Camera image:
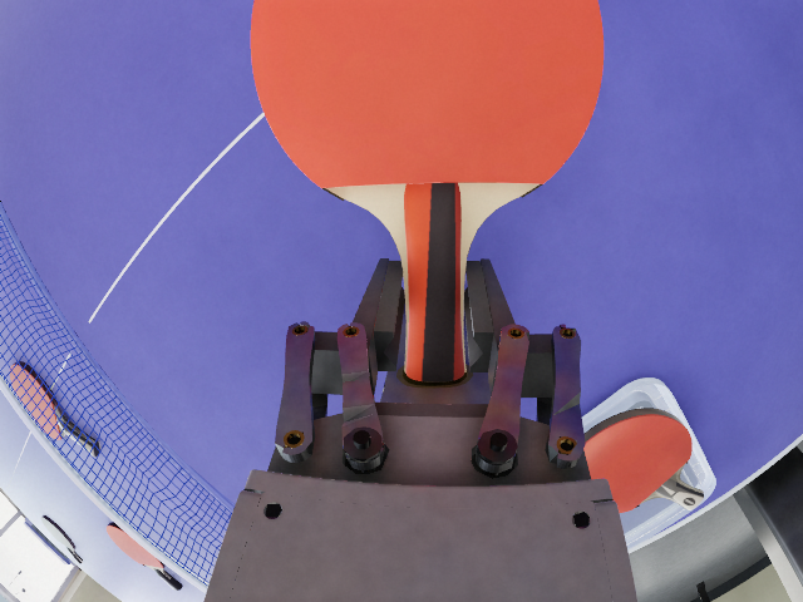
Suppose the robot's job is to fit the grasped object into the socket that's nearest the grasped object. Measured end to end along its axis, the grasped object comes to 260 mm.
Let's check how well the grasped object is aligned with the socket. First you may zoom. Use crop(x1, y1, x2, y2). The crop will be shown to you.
crop(290, 130, 580, 420)
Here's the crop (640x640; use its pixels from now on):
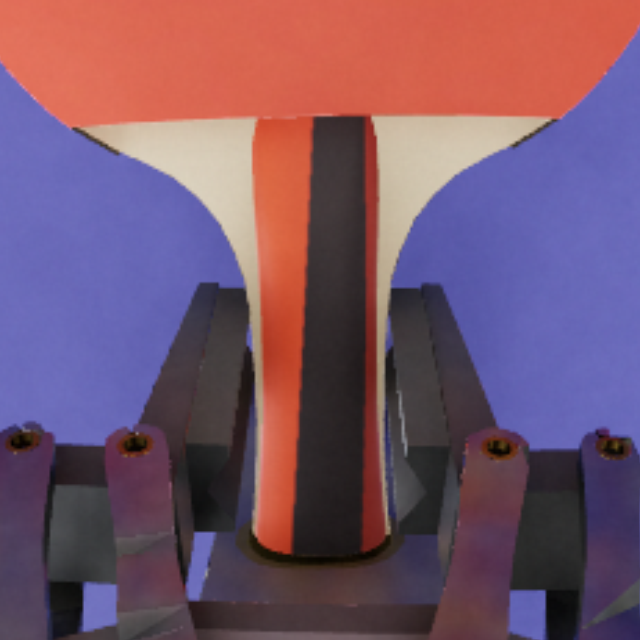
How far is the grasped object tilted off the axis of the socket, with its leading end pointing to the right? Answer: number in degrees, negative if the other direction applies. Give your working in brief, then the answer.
Leading end at (321, 528)
50 mm back along its center line: (319, 350)
If it were straight, that would be at (315, 341)
The difference has a component of 4.0 px to the right
At about 4.42 px/mm, that's 4.0 / 4.42 = 0.9 mm
Its rear end leans asin(0.9 / 50) = 1° that way, so its leading end points to the left
Answer: -1
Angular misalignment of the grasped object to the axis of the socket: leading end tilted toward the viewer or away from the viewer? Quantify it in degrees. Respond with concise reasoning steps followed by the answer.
If it were straight, the grasped object would be seen about 58° from end-on
It's seen about 52° from end-on
Its rear end leans 58 - 52 = 6° toward the viewer, so its leading end points away from the viewer
Answer: 6° away
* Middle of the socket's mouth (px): (320, 535)
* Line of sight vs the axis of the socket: 58°
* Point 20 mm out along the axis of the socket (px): (318, 466)
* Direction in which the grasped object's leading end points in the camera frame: [0.05, 0.89, 0.46]
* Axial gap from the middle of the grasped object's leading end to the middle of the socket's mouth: 2.2 mm
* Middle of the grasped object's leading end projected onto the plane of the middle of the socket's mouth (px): (321, 535)
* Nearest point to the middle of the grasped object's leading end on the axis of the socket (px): (320, 528)
